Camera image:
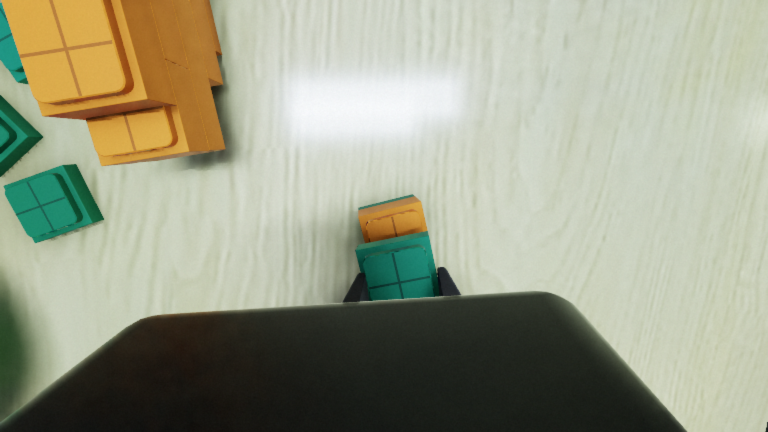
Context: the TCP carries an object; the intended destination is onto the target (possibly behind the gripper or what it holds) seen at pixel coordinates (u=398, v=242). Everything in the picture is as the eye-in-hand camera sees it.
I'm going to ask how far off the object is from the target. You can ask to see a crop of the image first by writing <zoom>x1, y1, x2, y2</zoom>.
<zoom>320, 190, 490, 360</zoom>
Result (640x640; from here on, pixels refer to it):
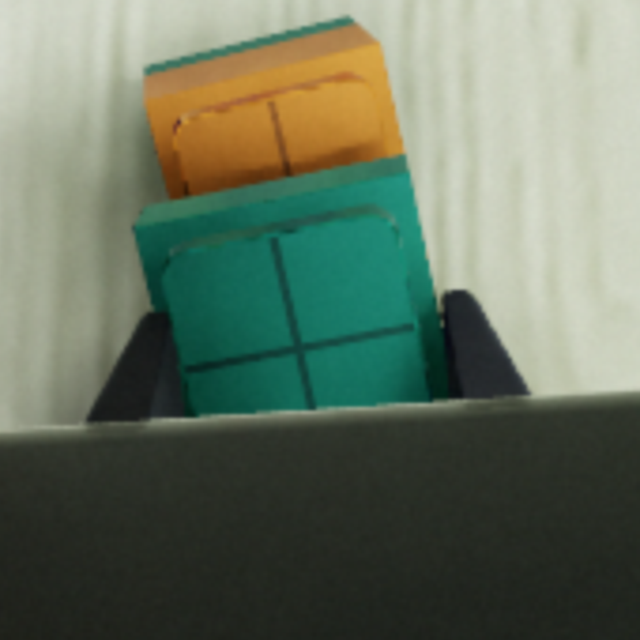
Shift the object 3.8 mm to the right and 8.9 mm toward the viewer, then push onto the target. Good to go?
No. Tilt the object's back end 7° to the right and 3° away from the viewer, pivoting on its leading end. Then make that move, and push it straight on.
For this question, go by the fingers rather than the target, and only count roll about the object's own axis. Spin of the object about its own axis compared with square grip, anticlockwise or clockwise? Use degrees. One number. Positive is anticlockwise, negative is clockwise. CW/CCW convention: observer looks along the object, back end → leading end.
+7
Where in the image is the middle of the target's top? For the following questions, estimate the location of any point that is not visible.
(293, 196)
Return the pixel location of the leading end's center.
(301, 306)
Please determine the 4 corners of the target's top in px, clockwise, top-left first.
(166, 122), (373, 71), (417, 268), (216, 319)
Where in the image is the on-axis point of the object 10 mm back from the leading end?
(299, 335)
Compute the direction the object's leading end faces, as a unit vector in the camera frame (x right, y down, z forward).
[0.06, -0.18, 0.98]
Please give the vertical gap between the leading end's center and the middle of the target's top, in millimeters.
15.0
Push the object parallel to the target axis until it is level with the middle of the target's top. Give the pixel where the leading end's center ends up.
(289, 269)
